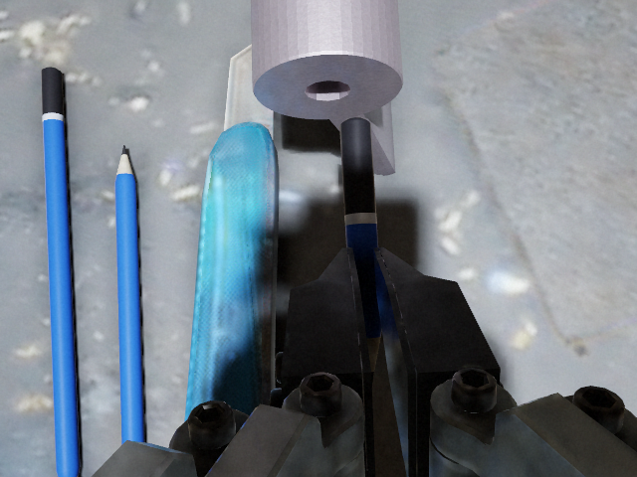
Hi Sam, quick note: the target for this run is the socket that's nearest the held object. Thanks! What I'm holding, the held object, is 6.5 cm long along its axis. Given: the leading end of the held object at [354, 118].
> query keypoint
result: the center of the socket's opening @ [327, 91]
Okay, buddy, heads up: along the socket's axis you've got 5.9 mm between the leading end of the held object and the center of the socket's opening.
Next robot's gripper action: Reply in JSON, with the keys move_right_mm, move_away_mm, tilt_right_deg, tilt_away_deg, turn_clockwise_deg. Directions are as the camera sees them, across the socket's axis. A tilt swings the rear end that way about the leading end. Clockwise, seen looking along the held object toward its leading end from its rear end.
{"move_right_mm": -6.2, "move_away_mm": -3.4, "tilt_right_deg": 0, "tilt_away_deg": -6, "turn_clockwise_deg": 0}
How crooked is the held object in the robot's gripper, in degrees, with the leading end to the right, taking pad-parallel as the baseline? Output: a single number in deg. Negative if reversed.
0.0
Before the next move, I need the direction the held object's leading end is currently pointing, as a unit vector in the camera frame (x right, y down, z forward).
[-0.05, -1.00, 0.08]
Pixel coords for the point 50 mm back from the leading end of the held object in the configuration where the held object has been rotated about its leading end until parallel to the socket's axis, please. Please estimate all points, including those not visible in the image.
[365, 327]
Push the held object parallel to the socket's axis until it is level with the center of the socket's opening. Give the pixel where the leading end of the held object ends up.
[353, 95]
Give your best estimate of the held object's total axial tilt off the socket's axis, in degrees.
5.6°
